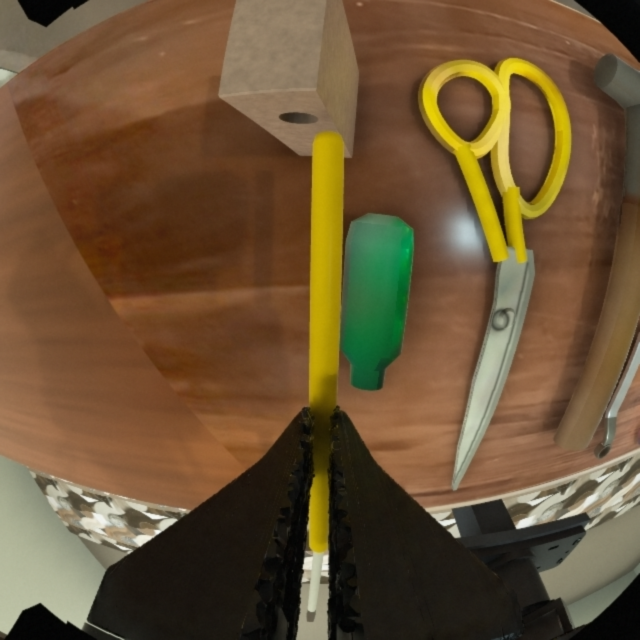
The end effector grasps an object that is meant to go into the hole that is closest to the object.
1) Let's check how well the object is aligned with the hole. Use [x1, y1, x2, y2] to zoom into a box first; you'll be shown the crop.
[250, 80, 420, 250]
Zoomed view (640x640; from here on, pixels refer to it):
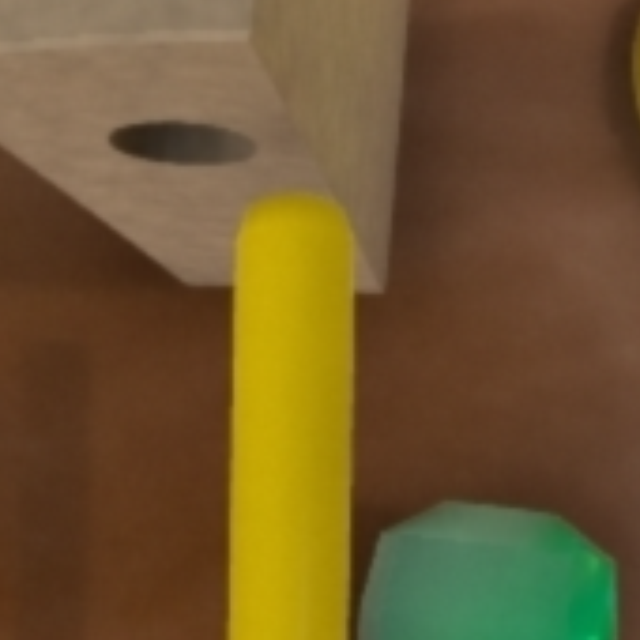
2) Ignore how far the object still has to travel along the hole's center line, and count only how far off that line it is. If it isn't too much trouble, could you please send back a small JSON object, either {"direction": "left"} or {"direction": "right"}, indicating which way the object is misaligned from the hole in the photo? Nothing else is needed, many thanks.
{"direction": "right"}
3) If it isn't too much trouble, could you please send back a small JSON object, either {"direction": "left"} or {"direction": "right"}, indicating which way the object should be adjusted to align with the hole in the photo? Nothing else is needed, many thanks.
{"direction": "left"}
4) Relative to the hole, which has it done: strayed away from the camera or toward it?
toward
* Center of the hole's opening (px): (183,144)
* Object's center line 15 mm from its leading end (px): (290,406)
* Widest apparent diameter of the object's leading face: 105 px
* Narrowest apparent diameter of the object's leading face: 33 px
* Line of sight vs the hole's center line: 72°
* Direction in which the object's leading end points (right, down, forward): [0.03, -0.97, -0.24]
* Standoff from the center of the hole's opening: 6 mm
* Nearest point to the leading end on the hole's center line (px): (176,215)
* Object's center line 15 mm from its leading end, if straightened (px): (277,407)
